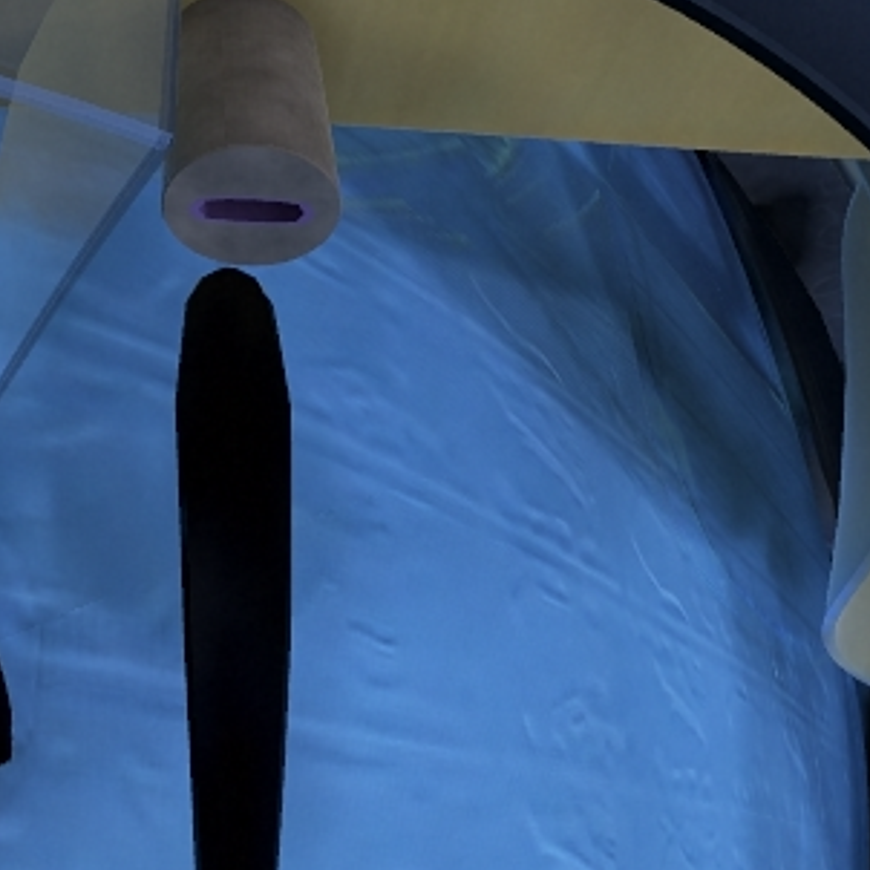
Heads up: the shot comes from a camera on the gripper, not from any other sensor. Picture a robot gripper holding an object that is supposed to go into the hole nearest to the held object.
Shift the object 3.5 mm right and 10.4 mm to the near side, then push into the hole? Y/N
No. That move goes the wrong way. Swing the object's rear end 4° to the near side, pivoting on its leading end. Move the object 3.5 mm right and 10.4 mm to the far side. Then push it straight in.

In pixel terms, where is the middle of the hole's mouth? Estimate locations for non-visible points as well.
(251, 210)

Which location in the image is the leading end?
(229, 273)

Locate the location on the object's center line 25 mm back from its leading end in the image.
(229, 437)

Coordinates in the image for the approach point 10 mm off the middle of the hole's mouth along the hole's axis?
(254, 255)

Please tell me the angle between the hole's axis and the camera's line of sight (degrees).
44

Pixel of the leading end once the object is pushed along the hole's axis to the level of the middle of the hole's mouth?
(226, 163)
